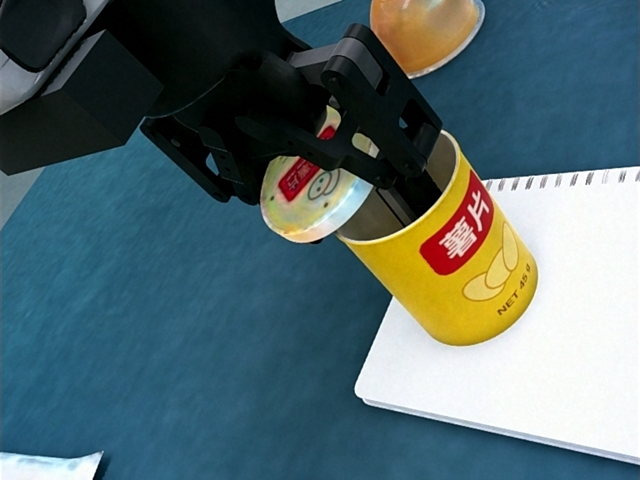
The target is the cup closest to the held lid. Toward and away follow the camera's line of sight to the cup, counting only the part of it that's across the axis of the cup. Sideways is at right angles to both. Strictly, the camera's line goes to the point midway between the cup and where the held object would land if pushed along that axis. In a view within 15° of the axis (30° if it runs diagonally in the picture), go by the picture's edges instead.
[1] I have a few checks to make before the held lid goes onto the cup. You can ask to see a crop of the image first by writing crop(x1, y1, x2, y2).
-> crop(190, 0, 570, 380)
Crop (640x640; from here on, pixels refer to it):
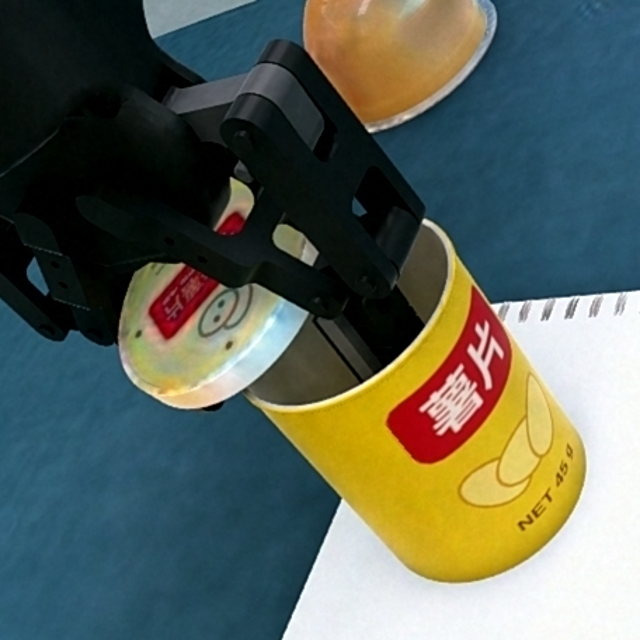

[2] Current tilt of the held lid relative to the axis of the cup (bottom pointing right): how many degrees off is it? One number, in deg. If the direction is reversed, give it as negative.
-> +12

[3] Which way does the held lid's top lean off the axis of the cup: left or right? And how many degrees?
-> left, 12 degrees
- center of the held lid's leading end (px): (229, 291)

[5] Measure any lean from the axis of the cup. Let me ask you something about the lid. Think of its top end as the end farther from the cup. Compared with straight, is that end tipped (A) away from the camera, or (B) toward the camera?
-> B

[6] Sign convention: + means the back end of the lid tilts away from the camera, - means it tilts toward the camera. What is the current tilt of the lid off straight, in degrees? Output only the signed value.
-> -4

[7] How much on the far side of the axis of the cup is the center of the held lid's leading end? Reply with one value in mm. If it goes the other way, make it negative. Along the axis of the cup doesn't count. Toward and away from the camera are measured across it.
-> +24

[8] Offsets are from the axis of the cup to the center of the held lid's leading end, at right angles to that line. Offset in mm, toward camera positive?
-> -24 mm
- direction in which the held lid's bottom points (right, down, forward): [0.68, 0.42, 0.60]
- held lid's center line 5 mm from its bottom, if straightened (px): (219, 279)
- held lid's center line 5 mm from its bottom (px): (217, 283)
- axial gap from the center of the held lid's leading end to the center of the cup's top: 11 mm
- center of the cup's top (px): (338, 308)
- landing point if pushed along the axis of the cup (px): (251, 316)
